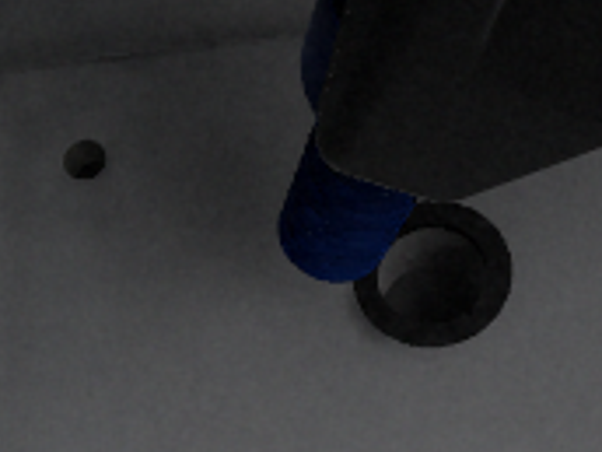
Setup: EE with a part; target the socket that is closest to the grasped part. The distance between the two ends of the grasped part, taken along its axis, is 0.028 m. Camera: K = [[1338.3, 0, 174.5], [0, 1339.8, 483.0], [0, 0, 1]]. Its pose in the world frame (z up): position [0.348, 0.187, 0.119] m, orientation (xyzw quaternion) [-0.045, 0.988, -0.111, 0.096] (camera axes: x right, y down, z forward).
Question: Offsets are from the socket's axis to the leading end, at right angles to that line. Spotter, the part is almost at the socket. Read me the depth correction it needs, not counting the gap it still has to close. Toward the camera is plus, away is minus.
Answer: -2 mm
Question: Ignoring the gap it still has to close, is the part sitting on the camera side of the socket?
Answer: Yes
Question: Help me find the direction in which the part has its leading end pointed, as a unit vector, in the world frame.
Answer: [0.27, 0.08, -0.96]
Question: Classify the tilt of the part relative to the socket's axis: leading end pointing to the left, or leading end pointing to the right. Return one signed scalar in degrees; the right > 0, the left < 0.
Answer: -16
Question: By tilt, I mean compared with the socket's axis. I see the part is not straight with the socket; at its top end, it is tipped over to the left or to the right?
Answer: It is tipped to the right.
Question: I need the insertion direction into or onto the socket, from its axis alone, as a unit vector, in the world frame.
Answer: [0.00, 0.00, -1.00]
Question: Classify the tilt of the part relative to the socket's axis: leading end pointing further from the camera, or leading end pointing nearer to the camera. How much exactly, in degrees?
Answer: 3° nearer
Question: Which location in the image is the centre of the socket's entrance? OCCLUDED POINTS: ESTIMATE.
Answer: (431, 272)
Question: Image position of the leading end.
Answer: (331, 235)
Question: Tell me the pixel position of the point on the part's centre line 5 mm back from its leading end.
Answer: (347, 202)
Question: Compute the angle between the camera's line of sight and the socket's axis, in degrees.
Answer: 22
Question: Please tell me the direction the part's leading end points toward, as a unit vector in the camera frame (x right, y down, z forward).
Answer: [-0.10, 0.28, 0.95]
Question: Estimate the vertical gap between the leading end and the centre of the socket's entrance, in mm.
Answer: 13
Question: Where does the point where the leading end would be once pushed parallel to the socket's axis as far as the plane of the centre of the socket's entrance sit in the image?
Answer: (342, 299)
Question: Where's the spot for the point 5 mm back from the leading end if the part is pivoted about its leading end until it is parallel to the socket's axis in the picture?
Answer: (326, 206)
